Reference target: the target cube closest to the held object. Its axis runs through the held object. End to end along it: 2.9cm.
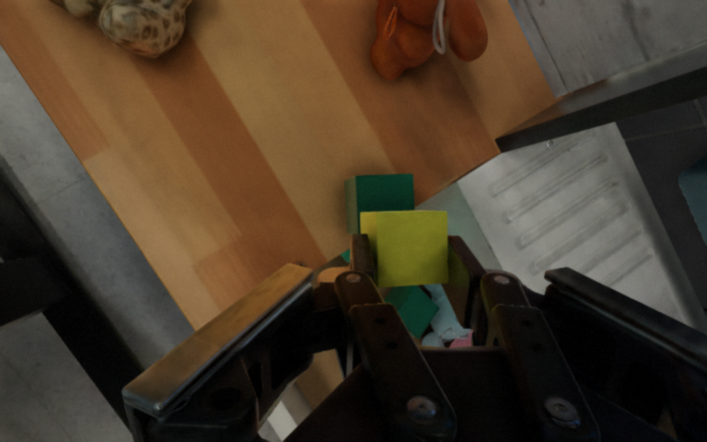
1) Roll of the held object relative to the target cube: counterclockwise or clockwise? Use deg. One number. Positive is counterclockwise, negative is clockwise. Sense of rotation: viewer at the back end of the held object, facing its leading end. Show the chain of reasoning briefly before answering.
Across its leading end, its midline runs from (390, 211) to (392, 273)
Matched to the target cube, that would run from (389, 211) to (392, 273)
So it's rolled about 1° clockwise
Answer: -1
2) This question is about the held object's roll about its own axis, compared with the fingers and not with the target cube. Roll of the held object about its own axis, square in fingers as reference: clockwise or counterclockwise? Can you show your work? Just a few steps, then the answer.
Across its leading end, its midline runs from (390, 211) to (392, 273)
Square in the fingers, that would run from (391, 211) to (390, 273)
So it's rolled about 2° counterclockwise
Answer: counterclockwise
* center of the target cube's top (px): (386, 204)
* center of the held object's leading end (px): (391, 242)
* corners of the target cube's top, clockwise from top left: (355, 175), (413, 173), (416, 233), (358, 237)
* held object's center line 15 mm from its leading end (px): (401, 245)
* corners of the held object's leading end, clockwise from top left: (359, 211), (420, 210), (421, 271), (361, 275)
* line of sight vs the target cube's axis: 17°
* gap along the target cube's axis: 8.3 mm
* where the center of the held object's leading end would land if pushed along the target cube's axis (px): (386, 241)
